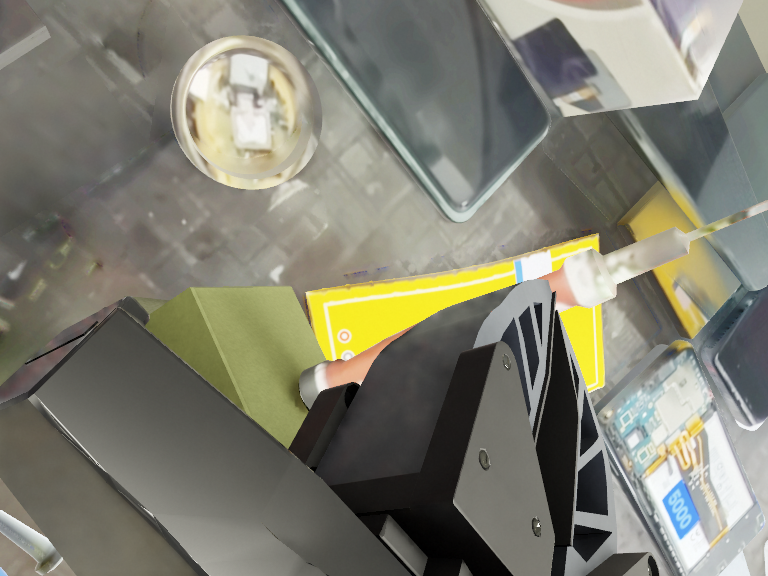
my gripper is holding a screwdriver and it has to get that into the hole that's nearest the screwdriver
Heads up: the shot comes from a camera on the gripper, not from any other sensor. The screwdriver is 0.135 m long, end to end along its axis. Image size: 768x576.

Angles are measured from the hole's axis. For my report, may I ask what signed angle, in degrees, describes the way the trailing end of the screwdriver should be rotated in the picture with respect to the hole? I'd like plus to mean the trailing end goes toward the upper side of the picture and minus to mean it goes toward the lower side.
+6°
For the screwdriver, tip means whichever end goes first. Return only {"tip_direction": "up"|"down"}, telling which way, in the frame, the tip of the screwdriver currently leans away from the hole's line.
{"tip_direction": "up"}
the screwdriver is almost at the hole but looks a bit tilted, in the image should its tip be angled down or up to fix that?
its tip should be angled down.
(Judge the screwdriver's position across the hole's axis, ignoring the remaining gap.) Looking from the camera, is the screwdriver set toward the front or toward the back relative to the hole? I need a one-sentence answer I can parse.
It is set toward the front.
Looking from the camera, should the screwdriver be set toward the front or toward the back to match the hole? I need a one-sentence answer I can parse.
It should be set toward the back.
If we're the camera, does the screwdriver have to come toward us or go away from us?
away from us
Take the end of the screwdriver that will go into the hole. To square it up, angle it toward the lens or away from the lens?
Toward the lens
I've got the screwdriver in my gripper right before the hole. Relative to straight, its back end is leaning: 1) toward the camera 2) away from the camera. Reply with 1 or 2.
1
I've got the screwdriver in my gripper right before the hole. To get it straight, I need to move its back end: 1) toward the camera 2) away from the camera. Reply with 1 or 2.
2
